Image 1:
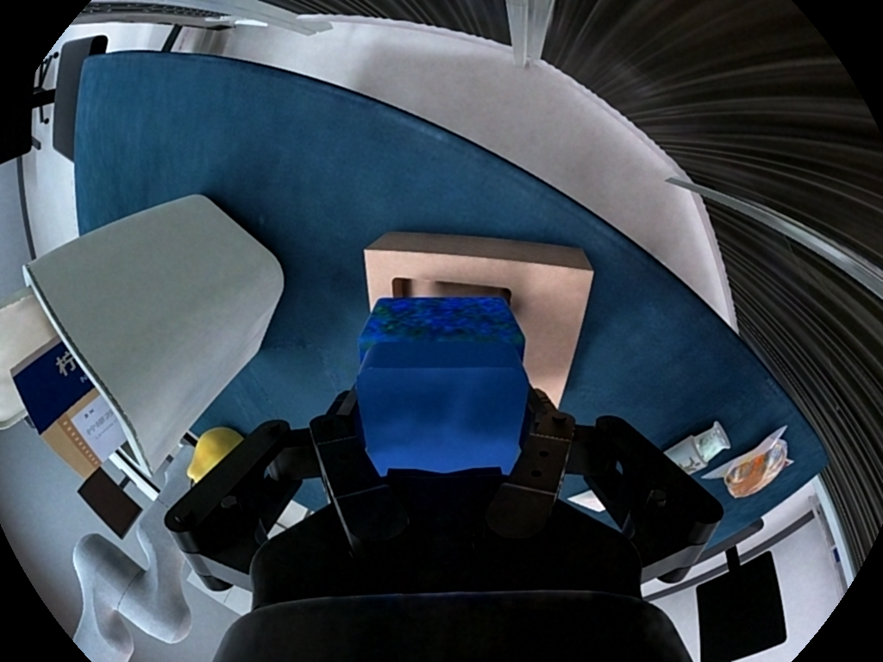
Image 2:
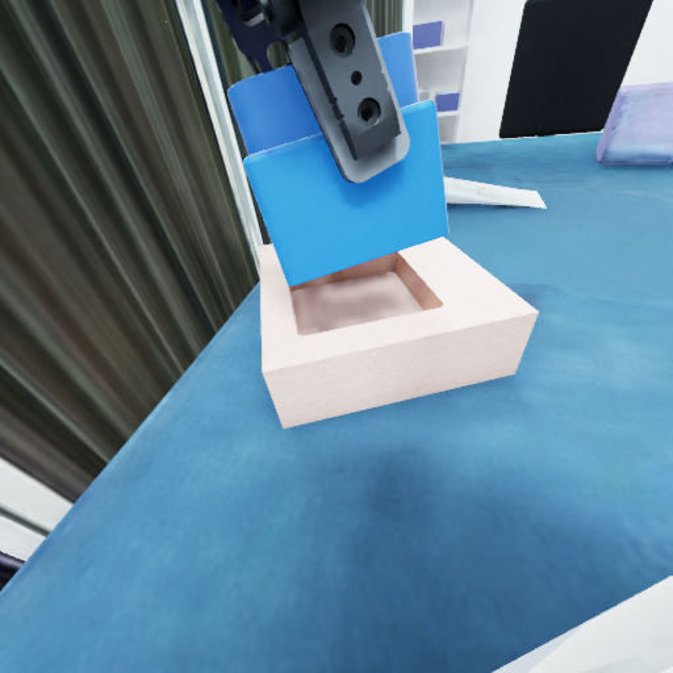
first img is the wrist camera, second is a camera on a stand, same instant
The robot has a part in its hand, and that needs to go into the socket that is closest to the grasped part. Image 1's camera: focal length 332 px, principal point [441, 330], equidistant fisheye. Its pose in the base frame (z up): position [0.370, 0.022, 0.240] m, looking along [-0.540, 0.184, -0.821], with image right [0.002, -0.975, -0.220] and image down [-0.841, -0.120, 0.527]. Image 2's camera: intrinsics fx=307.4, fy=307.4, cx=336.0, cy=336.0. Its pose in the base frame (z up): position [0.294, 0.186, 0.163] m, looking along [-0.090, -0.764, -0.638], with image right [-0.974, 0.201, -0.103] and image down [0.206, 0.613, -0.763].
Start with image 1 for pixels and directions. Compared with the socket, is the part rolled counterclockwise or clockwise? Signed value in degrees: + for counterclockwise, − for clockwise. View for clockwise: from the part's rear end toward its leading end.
1.0
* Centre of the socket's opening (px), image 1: [449, 334]
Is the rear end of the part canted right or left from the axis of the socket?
Right
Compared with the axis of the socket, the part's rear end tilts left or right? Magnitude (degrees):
10.4° right
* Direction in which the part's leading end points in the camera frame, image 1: [-0.01, -0.43, 0.90]
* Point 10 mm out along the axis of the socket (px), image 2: [353, 266]
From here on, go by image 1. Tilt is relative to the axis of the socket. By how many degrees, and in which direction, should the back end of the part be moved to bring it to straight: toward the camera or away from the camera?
11.0°, away from the camera
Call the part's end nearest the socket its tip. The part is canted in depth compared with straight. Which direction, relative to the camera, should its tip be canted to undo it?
Toward the camera
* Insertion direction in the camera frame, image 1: [0.22, -0.53, 0.82]
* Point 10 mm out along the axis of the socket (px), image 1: [445, 343]
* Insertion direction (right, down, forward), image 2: [0.10, 0.76, 0.64]
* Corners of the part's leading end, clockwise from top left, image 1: [375, 297], [506, 296], [497, 402], [385, 403]
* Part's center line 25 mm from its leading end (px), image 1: [441, 381]
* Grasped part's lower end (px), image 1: [441, 354]
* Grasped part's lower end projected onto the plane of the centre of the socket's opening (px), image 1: [449, 334]
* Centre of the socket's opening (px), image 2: [354, 284]
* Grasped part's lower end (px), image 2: [352, 246]
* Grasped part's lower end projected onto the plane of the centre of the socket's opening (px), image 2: [355, 284]
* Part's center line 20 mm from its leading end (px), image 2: [340, 201]
